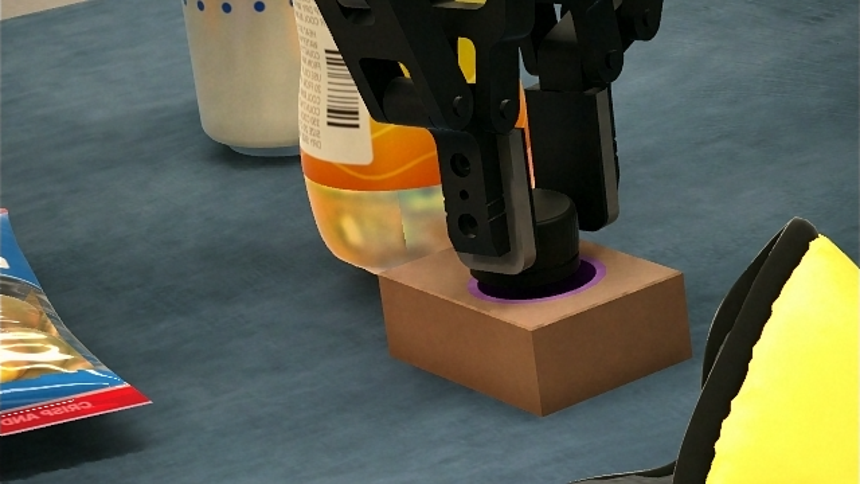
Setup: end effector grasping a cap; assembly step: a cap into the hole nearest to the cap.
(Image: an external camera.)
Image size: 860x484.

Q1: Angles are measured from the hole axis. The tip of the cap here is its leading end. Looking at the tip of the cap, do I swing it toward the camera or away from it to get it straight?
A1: Toward
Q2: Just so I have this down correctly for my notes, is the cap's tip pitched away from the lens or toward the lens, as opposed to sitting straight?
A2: Away
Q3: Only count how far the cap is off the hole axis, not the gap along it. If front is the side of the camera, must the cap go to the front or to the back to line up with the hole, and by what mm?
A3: To the front, 4 mm.
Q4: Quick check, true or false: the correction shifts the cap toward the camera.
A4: True
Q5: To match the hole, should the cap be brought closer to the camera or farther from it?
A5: Closer
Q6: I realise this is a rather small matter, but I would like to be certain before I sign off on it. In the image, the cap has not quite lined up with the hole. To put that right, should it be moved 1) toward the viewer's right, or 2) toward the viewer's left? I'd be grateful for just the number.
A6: 1
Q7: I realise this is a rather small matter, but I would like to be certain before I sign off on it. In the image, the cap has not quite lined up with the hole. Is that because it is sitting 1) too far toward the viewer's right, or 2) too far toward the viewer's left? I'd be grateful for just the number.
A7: 2
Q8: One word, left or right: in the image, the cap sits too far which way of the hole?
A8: left
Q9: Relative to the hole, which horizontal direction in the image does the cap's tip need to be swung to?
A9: Right
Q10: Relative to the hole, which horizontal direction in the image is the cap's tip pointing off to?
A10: Left
